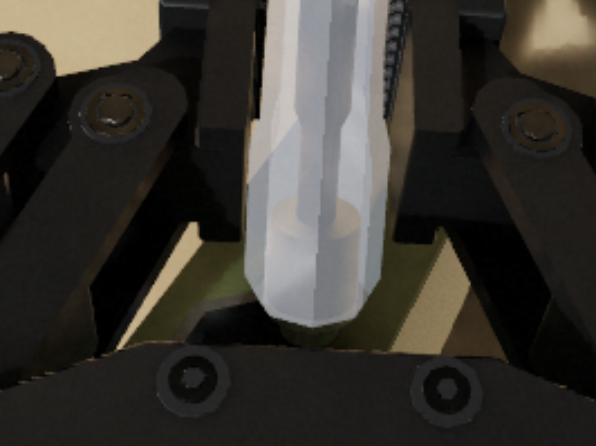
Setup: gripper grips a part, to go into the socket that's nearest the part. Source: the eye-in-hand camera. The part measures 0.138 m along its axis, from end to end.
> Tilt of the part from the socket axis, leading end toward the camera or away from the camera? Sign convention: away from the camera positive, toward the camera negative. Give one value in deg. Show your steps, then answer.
If it were straight, the part would be seen about 47° from end-on
It's seen about 55° from end-on
Its back end leans 55 - 47 = 8° away from the camera, so its leading end points toward the camera
Final answer: -8
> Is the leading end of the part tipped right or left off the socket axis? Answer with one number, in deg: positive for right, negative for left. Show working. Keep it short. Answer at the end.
Leading end at [309, 333]
30 mm back along its center line: [324, 72]
If it were straight, that would be at [341, 94]
The difference has a component of 18.9 px left
At about 10.41 px/mm, that's 18.9 / 10.41 = 1.8 mm
Its back end leans asin(1.8 / 30) = 3° that way, so its leading end points right
Final answer: 3
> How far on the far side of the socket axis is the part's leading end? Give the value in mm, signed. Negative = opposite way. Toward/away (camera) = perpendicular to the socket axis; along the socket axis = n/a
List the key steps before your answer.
Leading end at [309, 333], socket at [253, 351]
Gap along the axis ≈ 0.9 mm
Pushed straight in, it lands at [308, 340]
Its miss has a component of 17.6 px away from the camera
Scale that way ≈ 6.98 px/mm
Offset = 17.6 / 6.98 = 2.5 mm
Final answer: 2.5
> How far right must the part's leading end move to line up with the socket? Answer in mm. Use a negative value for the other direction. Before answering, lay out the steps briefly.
Leading end at [309, 333], socket at [253, 351]
Gap along the axis ≈ 0.9 mm
Pushed straight in, it lands at [308, 340]
Its miss has a component of 53.0 px right
Scale that way ≈ 9.62 px/mm
Offset = 53.0 / 9.62 = 5.5 mm
Final answer: -5.5
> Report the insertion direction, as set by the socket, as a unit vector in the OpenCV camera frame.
[-0.12, 0.89, 0.45]
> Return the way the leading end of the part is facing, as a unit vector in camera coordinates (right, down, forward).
[-0.06, 0.94, 0.32]
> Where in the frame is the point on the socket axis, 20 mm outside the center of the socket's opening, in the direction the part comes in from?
[270, 196]
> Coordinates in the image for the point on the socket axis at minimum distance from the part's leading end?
[254, 344]
